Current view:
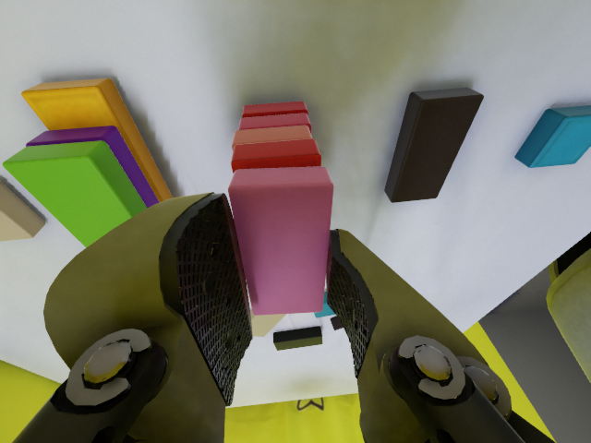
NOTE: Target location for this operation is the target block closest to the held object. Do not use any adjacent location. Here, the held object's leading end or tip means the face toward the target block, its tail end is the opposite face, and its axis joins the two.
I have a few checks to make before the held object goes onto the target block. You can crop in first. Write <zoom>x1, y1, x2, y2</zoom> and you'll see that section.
<zoom>180, 120, 410, 350</zoom>
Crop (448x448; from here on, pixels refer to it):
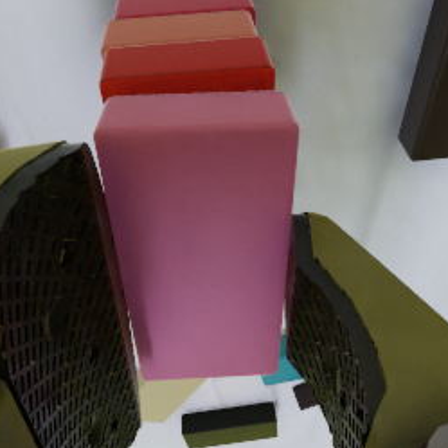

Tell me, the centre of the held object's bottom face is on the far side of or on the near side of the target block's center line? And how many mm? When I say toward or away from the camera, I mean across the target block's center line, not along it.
far side, 0.6 mm

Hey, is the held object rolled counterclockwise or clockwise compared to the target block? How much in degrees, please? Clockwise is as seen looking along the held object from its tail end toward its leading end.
clockwise, 2°

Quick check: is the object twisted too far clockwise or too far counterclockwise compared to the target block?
clockwise

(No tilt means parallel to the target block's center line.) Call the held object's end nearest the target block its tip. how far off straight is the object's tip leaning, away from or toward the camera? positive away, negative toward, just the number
+8°

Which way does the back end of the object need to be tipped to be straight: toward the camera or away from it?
The back end needs to be tipped away from the camera.

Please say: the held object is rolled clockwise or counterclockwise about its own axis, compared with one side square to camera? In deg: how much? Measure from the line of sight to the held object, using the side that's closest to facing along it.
counterclockwise, 1°

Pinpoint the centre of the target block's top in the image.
(200, 204)

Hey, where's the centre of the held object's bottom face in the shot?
(204, 233)

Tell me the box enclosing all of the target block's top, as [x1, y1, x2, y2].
[94, 66, 278, 294]

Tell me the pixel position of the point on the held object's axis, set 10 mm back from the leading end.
(204, 270)

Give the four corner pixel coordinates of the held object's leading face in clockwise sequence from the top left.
(104, 93), (287, 87), (270, 328), (146, 334)

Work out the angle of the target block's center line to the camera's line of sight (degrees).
45°

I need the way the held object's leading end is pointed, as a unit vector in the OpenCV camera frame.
[-0.05, -0.59, 0.81]

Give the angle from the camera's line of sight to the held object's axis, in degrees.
40°

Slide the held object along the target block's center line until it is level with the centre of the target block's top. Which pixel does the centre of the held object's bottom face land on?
(201, 206)
